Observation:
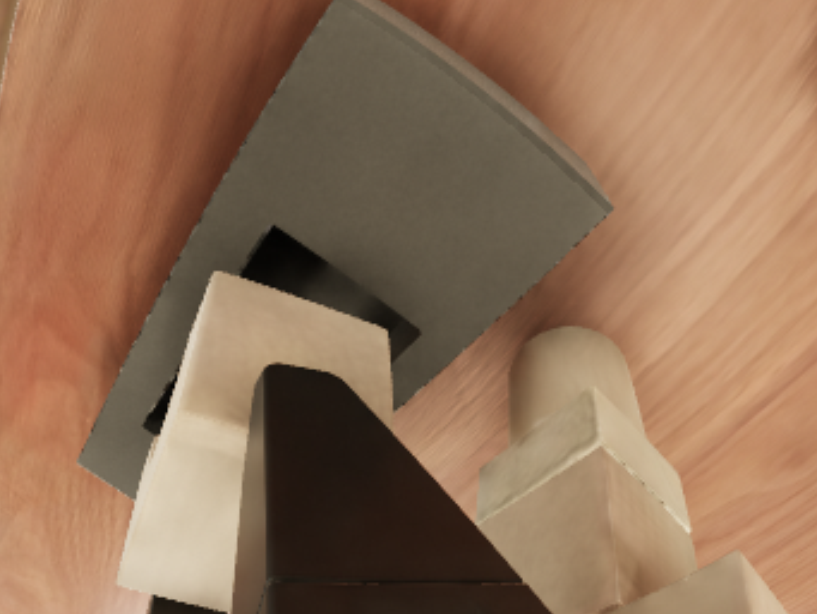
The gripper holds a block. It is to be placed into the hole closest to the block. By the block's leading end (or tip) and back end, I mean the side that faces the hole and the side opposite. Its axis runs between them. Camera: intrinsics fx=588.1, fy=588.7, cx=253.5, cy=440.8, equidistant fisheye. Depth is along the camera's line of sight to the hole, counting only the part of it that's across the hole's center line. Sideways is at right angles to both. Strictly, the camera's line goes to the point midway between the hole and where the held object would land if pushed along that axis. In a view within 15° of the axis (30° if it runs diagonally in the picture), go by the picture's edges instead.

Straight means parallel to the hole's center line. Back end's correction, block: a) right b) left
b
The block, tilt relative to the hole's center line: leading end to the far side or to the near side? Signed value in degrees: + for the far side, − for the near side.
-4
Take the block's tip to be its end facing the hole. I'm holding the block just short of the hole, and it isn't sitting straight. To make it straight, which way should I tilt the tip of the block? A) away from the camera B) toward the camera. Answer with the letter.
A
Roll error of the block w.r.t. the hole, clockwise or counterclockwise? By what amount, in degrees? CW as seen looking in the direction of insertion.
Counterclockwise, 9 degrees
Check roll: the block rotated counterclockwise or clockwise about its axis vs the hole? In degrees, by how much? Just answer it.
Counterclockwise, 9 degrees
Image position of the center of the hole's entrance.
(259, 385)
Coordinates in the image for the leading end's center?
(244, 411)
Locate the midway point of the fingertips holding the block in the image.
(228, 497)
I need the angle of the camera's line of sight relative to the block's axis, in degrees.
50 degrees
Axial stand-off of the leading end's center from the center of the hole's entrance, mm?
8 mm
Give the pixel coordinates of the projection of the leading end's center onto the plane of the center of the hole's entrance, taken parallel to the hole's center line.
(258, 385)
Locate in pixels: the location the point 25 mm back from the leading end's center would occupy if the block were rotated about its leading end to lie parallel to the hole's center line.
(193, 507)
